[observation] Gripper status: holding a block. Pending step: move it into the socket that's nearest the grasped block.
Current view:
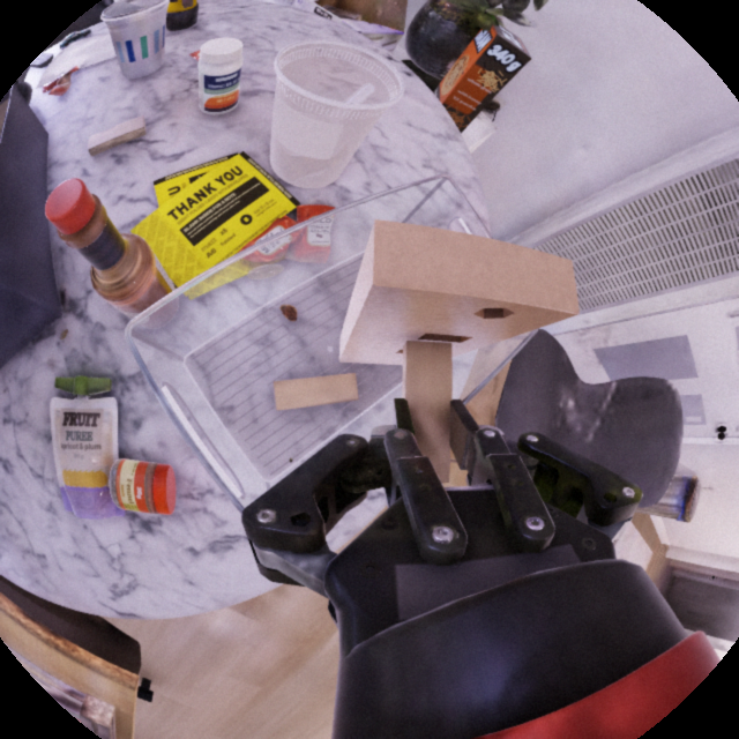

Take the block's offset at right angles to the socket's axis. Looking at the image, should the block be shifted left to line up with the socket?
No

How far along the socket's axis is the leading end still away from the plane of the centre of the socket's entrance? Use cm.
0.36 cm

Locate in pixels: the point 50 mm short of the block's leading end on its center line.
(425, 434)

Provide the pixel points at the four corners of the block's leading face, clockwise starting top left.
(406, 340), (452, 342), (445, 348), (402, 346)

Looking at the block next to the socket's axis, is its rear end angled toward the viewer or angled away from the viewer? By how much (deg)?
toward, 2°

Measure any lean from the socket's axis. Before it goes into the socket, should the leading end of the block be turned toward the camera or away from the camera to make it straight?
toward

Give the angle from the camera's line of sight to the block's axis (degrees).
77°

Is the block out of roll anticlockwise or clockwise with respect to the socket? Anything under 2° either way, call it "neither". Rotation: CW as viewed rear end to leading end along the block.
anticlockwise

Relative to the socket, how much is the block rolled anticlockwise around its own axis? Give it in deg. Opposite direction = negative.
+7

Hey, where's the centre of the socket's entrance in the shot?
(445, 338)

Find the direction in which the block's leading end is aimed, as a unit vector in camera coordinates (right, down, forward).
[0.03, -0.99, 0.14]

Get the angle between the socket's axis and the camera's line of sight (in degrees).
78°

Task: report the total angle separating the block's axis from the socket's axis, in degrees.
2°
